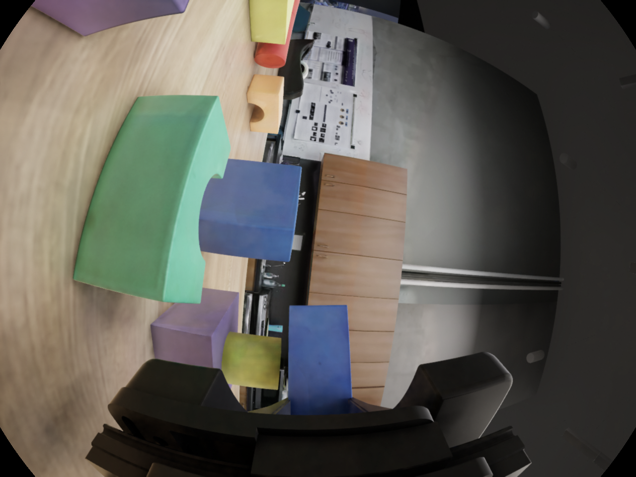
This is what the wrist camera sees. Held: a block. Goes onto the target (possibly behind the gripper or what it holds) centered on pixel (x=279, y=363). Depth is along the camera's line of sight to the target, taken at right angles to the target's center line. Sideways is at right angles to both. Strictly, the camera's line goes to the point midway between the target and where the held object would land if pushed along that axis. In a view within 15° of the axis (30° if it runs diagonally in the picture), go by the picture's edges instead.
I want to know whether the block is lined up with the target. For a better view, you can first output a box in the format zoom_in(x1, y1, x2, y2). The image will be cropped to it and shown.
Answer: zoom_in(240, 270, 410, 440)
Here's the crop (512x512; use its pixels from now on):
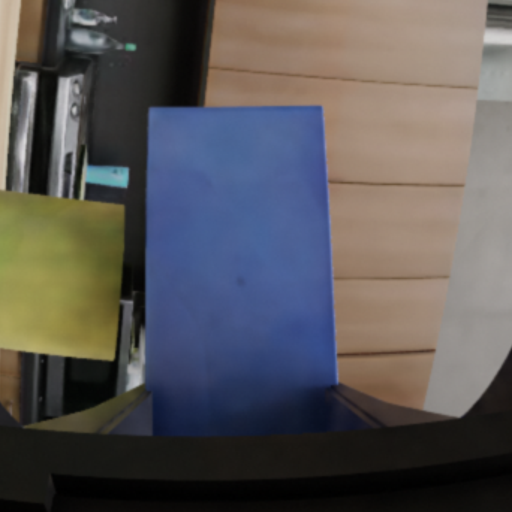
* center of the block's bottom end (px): (161,294)
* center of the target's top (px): (119,282)
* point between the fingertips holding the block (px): (234,398)
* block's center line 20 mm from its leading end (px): (245,293)
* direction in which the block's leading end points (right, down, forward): [-1.00, 0.01, -0.01]
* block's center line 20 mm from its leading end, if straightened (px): (244,298)
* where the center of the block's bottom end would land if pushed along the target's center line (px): (118,291)
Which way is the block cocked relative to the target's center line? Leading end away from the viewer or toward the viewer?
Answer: away
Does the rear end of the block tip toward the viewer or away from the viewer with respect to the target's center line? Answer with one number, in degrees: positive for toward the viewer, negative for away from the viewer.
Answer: 9
